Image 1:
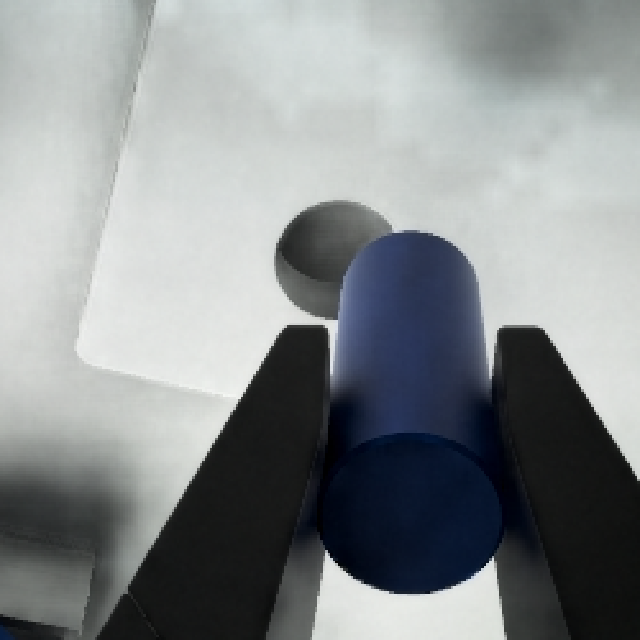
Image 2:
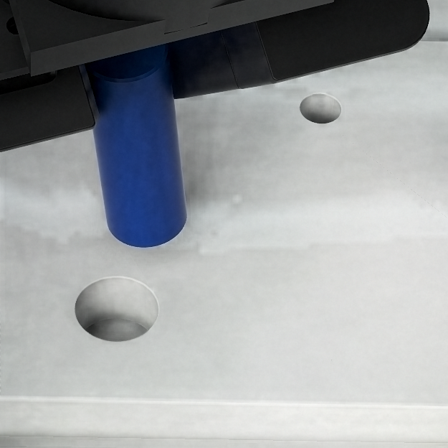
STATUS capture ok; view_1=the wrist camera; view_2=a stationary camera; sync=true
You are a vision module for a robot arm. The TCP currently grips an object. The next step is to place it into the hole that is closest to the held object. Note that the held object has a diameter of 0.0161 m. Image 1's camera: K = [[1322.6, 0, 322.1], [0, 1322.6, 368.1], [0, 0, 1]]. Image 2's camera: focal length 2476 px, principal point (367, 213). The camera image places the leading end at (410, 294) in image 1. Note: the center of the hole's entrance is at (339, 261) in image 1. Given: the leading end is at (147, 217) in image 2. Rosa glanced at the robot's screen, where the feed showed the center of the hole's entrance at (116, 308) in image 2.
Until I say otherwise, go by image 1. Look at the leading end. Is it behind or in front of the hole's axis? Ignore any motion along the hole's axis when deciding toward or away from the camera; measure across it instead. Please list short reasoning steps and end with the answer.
Image 1: leading end at (410, 294), hole at (339, 261)
Image 2: leading end at (147, 217), hole at (116, 308)
Let g be the gap along the axis, d the offset away from image 1's camera, and s the offset to the right in image 1
s ≈ 7.7 mm
In image 1 it looks 5.2 mm out along the axis: 0.36 g + 0.93 d - 0.06 s = 5.2
In image 2 it looks 18.2 mm out along the axis: 0.63 g - 0.68 d + 0.37 s = 18.2
Solving: g = 21.8 mm, d = -2.4 mm
Answer: in front

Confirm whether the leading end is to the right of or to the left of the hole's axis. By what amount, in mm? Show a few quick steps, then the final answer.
Leading end at (410, 294), hole at (339, 261)
Gap along the axis ≈ 21.6 mm
Pushed straight in, it lands at (392, 231)
Its miss has a component of 58.6 px to the right
Scale that way ≈ 7.56 px/mm
Offset = 58.6 / 7.56 = 7.8 mm
Answer: right, 7.8 mm

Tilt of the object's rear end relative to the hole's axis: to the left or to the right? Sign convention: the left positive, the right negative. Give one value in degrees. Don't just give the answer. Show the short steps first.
Leading end at (410, 294)
30 mm back along its center line: (410, 413)
If it were straight, that would be at (444, 413)
The difference has a component of 33.2 px to the left
At about 10.35 px/mm, that's 33.2 / 10.35 = 3.2 mm
Its rear end leans asin(3.2 / 30) = 6° that way, so its leading end points to the right
Answer: 6

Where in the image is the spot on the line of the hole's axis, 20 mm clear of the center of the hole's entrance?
(349, 321)

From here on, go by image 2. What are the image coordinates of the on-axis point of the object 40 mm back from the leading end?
(128, 81)

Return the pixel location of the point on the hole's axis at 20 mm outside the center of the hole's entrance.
(117, 244)

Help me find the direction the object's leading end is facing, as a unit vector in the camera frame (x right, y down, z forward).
[0.02, 0.64, 0.77]

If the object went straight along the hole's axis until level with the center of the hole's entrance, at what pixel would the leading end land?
(144, 287)
